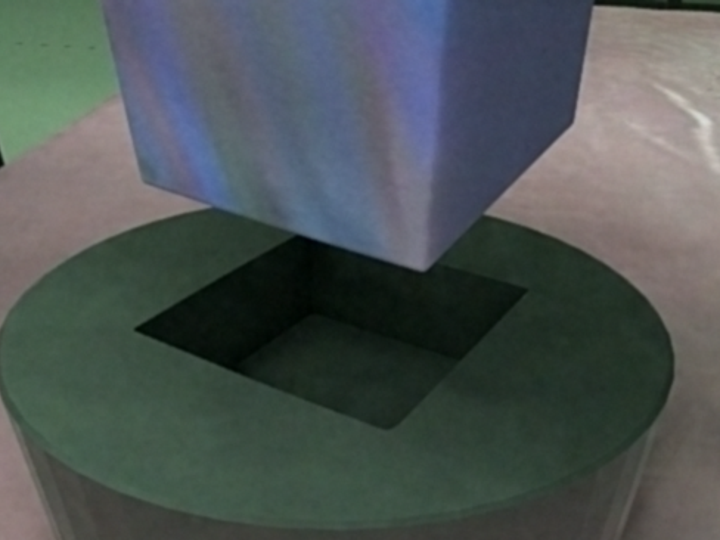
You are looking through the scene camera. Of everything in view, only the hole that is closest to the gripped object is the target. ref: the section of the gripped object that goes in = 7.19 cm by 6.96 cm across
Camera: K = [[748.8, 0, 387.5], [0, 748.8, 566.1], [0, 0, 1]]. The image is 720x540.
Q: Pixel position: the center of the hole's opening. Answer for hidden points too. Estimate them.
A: (341, 310)
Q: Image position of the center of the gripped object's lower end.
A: (367, 155)
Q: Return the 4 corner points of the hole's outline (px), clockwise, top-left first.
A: (118, 330), (309, 227), (539, 291), (388, 431)
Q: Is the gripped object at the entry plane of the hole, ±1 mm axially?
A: No
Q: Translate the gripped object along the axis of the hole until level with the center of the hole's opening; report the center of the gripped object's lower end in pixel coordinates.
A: (365, 310)
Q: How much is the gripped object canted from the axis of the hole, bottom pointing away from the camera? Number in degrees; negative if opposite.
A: 6
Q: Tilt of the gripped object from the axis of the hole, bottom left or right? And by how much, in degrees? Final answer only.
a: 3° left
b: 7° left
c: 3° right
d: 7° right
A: c
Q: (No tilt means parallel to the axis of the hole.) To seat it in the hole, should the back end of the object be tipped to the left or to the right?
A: right
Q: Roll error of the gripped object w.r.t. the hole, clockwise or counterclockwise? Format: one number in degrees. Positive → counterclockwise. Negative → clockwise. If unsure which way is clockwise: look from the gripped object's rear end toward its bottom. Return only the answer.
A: 0
